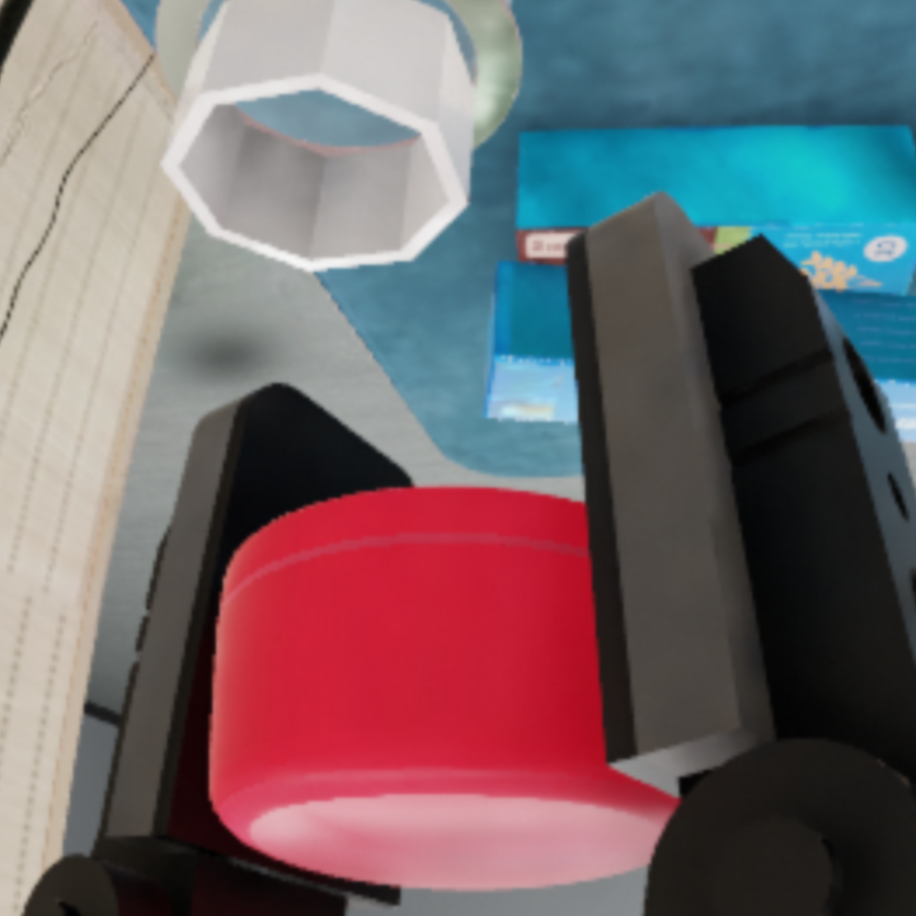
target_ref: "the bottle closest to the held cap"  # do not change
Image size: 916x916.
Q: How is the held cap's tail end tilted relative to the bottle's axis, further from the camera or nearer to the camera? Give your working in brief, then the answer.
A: If it were straight, the held cap would be seen about 74° from end-on
It's seen about 64° from end-on
Its tail end leans 74 - 64 = 10° nearer to the camera, so its leading end points further from the camera
=> nearer
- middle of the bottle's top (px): [312, 182]
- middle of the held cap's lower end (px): [462, 609]
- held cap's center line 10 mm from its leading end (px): [460, 755]
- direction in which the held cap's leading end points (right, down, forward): [-0.02, -0.72, 0.69]
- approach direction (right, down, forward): [0.02, -0.83, 0.56]
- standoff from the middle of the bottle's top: 34.1 mm
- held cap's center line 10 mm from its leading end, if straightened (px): [456, 761]
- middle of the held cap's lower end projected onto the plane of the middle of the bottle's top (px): [484, 193]
